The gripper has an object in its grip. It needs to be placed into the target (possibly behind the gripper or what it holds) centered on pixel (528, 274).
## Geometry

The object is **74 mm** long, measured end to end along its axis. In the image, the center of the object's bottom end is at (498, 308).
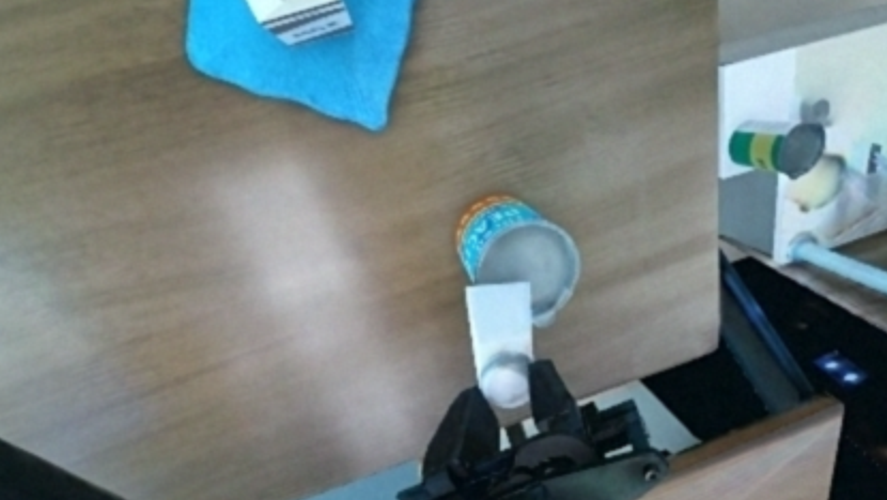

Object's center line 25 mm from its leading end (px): (502, 330)
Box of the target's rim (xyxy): [479, 225, 575, 319]
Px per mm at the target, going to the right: 1.6
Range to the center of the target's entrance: 26.1 cm
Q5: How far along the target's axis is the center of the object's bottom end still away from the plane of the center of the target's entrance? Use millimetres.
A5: Unclear at this size: roughly 0 to 18 mm. A closer look would help.
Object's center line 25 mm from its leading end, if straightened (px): (509, 328)
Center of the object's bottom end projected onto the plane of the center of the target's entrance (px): (497, 304)
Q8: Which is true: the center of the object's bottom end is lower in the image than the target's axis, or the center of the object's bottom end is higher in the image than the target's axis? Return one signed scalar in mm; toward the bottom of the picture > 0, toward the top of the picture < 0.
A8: +17.9
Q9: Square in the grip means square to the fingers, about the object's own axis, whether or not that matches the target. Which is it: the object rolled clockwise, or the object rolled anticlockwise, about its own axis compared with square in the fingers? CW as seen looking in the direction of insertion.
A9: Clockwise
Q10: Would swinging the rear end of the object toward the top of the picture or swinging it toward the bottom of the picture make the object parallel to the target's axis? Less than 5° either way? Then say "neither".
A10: neither
